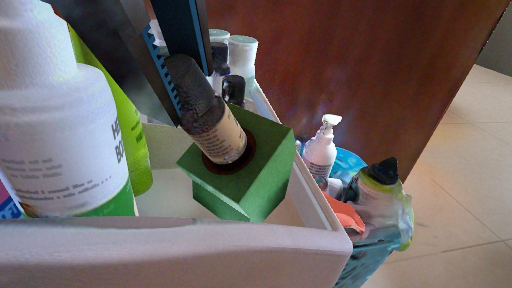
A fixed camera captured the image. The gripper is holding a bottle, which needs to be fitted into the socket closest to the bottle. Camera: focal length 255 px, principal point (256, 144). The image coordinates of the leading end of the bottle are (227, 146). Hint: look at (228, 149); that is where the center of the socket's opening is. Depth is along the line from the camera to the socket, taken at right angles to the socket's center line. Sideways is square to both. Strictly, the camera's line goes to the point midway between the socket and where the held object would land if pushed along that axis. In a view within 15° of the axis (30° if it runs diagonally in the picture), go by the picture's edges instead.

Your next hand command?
Swing the bottle's rear end 4 degrees right, pivoting on its leading end. Then push it straight in.
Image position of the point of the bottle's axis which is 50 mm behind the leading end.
(180, 85)
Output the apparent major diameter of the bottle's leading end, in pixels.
43 px
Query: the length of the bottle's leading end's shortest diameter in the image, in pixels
33 px
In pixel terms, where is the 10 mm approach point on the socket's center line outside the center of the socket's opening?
(222, 139)
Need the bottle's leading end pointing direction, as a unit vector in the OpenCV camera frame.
[0.29, 0.50, 0.81]
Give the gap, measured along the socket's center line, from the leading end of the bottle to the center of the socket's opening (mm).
3.1 mm
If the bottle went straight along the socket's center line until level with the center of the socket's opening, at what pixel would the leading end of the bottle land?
(229, 148)
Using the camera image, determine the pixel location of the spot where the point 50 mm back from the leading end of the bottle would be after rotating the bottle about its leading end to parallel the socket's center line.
(188, 81)
